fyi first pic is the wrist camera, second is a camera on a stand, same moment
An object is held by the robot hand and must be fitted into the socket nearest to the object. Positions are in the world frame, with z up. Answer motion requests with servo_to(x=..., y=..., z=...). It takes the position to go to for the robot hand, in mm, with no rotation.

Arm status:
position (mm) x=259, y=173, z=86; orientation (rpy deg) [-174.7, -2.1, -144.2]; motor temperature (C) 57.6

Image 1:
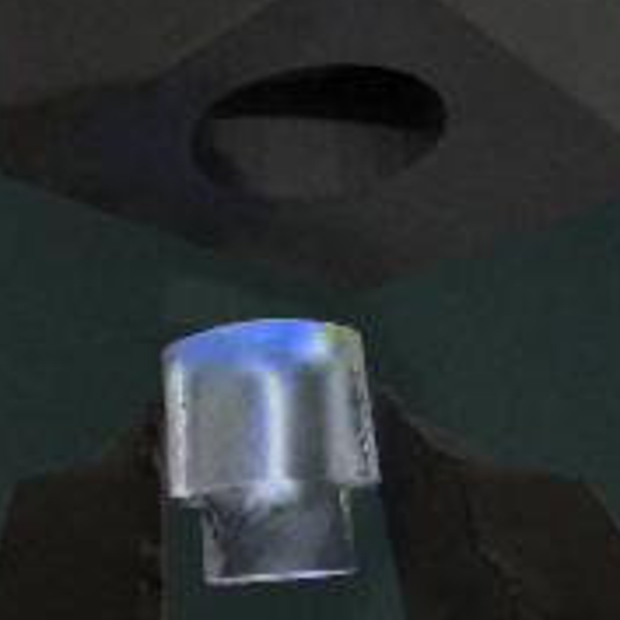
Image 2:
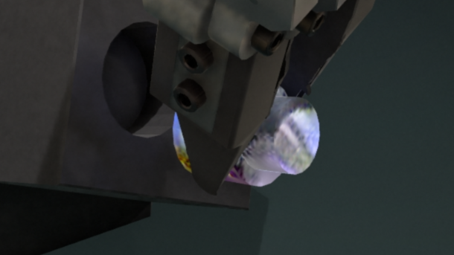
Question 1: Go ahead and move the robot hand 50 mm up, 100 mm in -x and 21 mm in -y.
servo_to(x=159, y=152, z=136)

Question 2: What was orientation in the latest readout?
[-174.7, -2.1, -144.2]
